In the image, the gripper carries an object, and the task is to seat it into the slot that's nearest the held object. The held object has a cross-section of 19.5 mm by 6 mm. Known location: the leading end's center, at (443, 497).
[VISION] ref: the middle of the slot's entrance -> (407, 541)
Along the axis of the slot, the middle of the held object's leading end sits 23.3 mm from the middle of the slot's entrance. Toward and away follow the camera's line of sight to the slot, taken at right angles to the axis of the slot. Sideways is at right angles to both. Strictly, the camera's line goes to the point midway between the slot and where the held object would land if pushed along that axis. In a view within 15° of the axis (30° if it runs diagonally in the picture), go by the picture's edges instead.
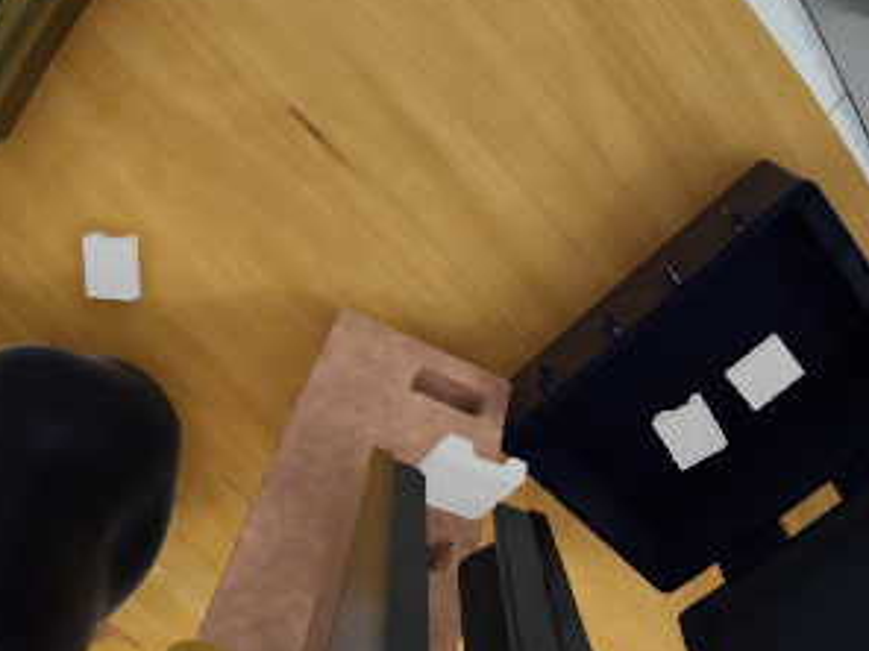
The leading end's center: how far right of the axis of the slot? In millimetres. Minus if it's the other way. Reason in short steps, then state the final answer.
Leading end at (443, 497), slot at (407, 541)
Gap along the axis ≈ 23.3 mm
Pushed straight in, it lands at (408, 541)
Its miss has a component of 0.5 px right
Scale that way ≈ 3.97 px/mm
Offset = 0.5 / 3.97 = 0.1 mm
Final answer: +0.1
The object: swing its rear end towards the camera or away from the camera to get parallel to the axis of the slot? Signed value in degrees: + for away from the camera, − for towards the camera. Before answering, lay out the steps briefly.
If it were straight, the object would be seen about 38° from end-on
It's seen about 30° from end-on
Its rear end leans 38 - 30 = 8° towards the camera, so its leading end points away from the camera
Final answer: +8
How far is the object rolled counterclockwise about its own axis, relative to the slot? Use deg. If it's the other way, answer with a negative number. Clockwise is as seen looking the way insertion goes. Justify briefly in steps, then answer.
Across its leading end, its midline runs from (403, 483) to (482, 510)
Matched to the slot, that would run from (404, 480) to (481, 513)
So it's rolled about 4° counterclockwise
Final answer: +4
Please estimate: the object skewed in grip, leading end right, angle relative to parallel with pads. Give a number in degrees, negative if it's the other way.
+1
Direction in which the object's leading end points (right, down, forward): [-0.37, 0.45, 0.81]
